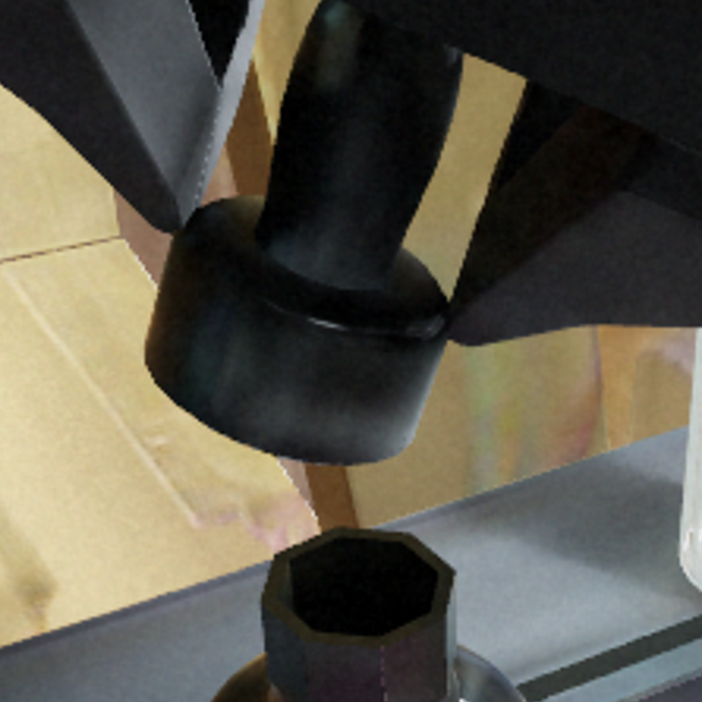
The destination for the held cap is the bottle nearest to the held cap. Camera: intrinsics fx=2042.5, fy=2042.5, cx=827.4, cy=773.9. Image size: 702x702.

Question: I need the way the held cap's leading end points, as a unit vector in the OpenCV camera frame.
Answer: [-0.40, 0.75, 0.53]
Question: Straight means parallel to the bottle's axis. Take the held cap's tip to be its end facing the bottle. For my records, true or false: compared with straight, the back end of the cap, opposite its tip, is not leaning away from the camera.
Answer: False
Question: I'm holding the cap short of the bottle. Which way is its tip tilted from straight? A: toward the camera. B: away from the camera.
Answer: A
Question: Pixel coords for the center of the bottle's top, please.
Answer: [359, 585]
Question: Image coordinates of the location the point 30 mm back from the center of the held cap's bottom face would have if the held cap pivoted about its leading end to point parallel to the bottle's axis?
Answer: [249, 43]
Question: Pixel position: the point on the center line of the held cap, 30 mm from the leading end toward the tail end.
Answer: [386, 50]
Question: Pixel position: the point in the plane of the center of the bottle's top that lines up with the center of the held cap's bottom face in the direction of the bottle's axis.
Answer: [296, 586]
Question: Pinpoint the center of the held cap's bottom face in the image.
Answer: [280, 397]
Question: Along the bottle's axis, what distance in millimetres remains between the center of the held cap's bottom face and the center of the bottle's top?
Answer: 20 mm
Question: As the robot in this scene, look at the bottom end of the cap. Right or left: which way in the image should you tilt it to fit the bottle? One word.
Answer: right
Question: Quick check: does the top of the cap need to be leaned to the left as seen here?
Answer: Yes.
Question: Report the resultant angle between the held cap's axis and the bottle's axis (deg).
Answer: 19.4°
